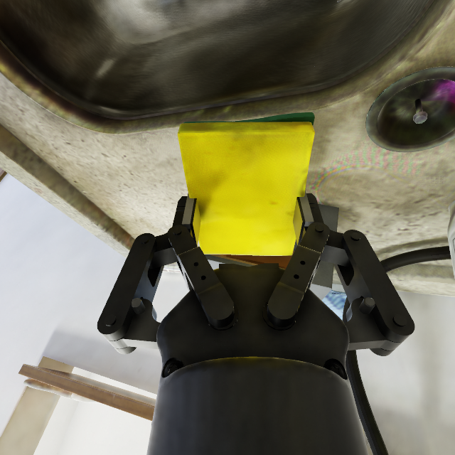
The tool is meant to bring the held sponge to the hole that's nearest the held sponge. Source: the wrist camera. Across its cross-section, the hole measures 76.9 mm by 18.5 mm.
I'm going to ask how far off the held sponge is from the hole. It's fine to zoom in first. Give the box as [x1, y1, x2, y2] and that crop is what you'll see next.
[150, 100, 360, 310]
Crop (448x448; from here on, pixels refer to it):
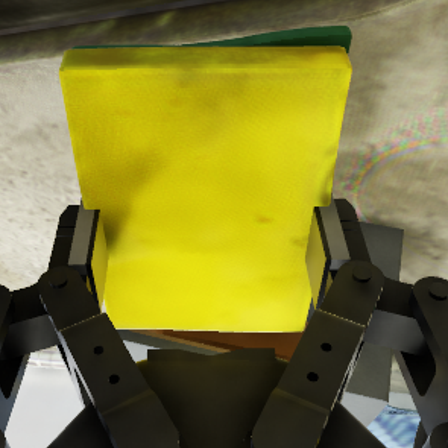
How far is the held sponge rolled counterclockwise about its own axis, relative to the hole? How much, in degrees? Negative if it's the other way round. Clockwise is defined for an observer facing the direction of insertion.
+13.3
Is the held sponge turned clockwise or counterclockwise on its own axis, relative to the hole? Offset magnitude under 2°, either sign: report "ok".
counterclockwise
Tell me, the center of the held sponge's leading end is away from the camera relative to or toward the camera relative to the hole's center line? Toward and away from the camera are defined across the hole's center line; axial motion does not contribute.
toward
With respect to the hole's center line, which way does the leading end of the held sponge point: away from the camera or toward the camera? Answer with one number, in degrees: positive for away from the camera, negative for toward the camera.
-12.9
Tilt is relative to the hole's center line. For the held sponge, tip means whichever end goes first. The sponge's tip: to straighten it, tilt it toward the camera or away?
Away, by 12.9°.
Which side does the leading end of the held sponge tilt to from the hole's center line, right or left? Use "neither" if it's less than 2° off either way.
neither
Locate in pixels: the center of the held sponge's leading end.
(204, 317)
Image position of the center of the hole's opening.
(238, 332)
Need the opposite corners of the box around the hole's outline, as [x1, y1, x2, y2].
[148, 300, 332, 369]
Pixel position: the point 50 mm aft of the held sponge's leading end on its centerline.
(205, 222)
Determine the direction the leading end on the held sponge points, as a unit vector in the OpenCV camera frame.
[0.05, 0.68, 0.73]
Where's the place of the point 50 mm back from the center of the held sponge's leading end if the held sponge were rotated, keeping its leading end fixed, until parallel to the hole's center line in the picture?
(204, 249)
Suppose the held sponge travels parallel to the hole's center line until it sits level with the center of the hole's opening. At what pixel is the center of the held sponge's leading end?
(205, 334)
